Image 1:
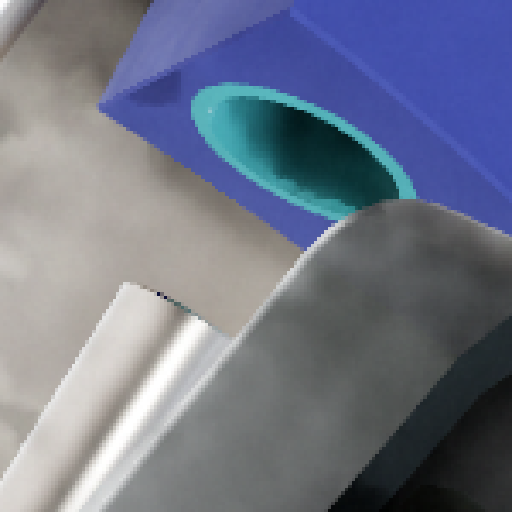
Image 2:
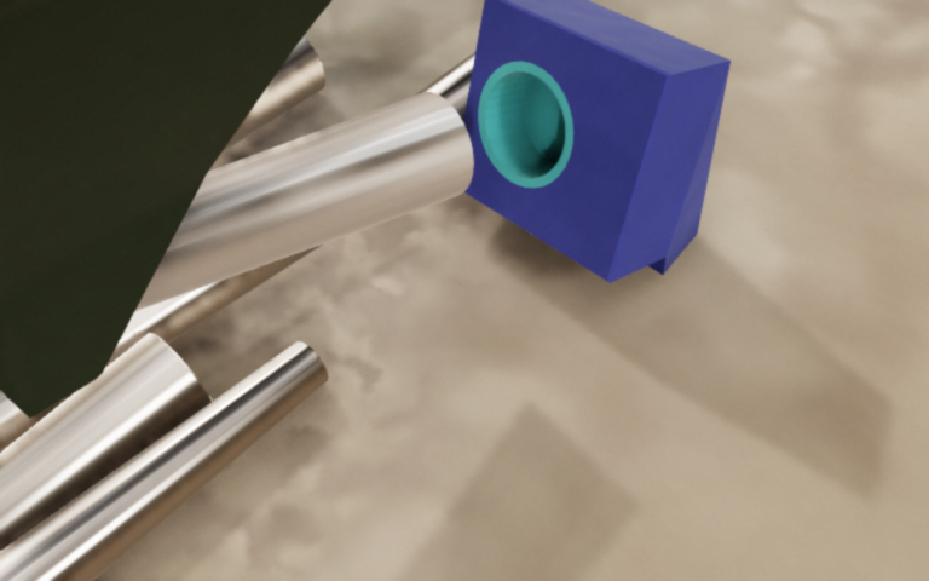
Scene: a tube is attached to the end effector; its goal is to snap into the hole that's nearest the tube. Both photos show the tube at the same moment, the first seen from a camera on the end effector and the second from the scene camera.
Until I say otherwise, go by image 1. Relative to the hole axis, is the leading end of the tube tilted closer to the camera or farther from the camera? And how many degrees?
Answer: 6 degrees closer
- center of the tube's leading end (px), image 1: (209, 339)
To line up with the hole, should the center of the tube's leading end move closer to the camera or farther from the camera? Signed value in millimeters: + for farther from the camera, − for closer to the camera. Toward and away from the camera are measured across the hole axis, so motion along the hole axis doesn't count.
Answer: 0.5
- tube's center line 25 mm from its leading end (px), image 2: (331, 183)
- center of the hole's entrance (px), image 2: (523, 125)
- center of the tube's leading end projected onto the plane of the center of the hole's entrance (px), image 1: (299, 155)
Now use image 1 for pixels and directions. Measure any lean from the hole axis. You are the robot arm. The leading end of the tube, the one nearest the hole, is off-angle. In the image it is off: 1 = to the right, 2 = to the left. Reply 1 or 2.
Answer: 1
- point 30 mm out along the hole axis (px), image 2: (418, 153)
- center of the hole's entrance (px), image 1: (303, 159)
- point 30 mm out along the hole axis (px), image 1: (187, 396)
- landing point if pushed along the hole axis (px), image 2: (521, 123)
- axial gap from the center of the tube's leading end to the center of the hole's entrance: 23.5 mm
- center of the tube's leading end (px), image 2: (440, 144)
